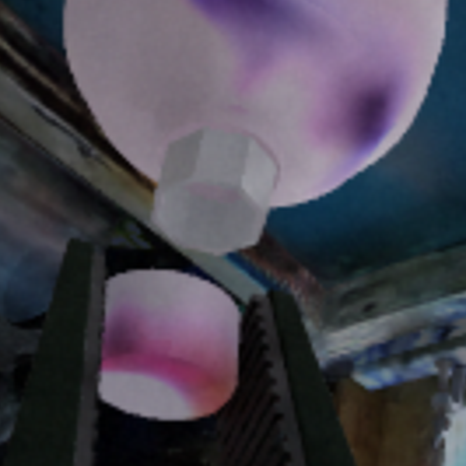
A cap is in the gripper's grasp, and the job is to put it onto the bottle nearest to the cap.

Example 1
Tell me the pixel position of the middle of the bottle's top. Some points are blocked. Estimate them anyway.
[207, 217]
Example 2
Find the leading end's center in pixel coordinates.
[165, 313]
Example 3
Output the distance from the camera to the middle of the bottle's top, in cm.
15.5 cm
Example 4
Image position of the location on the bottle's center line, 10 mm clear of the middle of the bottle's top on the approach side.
[197, 260]
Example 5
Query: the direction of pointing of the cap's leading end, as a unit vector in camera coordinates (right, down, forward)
[0.14, -0.86, 0.49]
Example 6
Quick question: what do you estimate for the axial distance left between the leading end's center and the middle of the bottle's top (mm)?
19
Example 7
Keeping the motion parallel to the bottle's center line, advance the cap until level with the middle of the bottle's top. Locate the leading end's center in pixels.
[185, 232]
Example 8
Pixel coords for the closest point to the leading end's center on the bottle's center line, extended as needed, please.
[188, 301]
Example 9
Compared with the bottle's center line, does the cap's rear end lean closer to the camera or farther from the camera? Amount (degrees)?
1° closer
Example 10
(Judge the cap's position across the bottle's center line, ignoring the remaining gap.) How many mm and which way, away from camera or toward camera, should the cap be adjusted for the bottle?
6 mm toward the camera.
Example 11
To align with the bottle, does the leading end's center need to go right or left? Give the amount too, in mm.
3 mm right
